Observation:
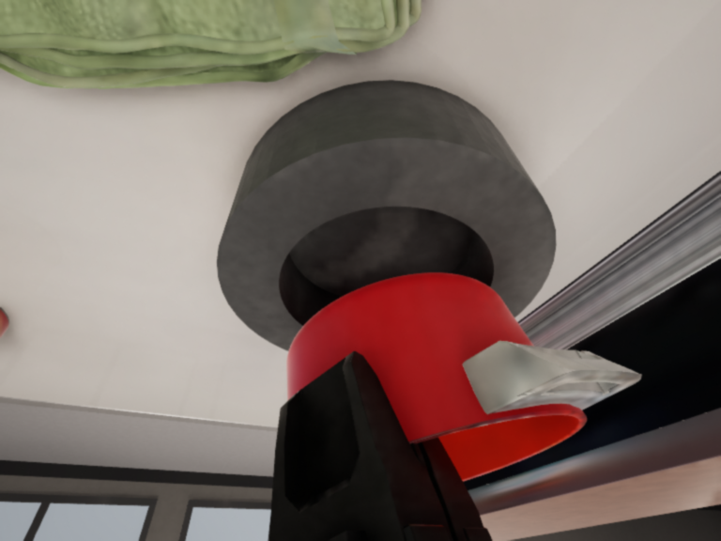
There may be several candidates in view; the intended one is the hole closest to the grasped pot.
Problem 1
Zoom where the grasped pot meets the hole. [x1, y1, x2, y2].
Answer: [260, 110, 610, 460]
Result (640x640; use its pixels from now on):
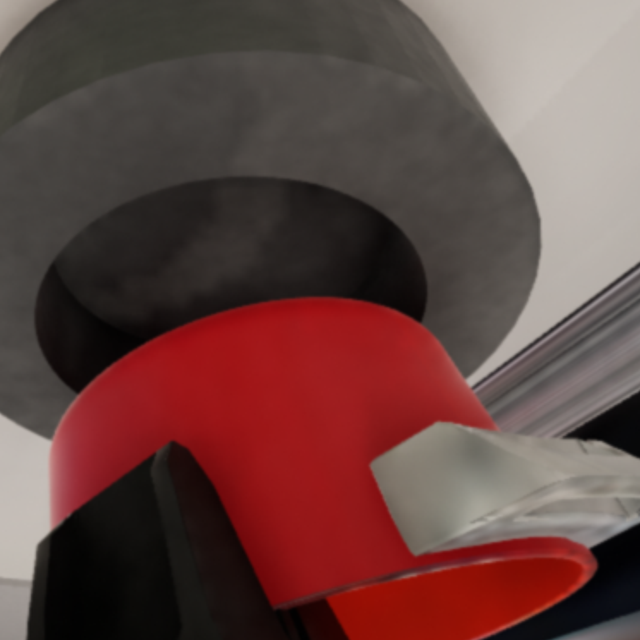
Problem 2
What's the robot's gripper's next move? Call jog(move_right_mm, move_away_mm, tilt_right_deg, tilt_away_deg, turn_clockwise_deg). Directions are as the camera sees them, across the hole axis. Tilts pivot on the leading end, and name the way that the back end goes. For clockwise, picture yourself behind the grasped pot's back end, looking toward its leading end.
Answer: jog(-1.1, -4.5, -10, -4, 0)
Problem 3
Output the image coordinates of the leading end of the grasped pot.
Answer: [244, 410]
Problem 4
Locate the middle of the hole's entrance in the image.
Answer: [229, 331]
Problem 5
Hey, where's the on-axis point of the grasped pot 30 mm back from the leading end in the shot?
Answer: [290, 556]
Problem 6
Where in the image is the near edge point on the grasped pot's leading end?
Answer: [234, 300]
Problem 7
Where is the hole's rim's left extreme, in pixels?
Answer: [41, 353]
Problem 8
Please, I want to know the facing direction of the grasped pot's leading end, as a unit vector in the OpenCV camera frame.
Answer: [-0.21, -0.75, 0.62]
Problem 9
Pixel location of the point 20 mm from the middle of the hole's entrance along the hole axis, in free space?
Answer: [238, 409]
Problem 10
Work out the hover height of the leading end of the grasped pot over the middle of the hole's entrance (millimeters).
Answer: 17.5 mm
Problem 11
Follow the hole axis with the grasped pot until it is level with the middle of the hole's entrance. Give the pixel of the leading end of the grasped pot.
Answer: [236, 343]
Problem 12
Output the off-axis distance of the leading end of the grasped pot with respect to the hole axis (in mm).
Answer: 4.7 mm
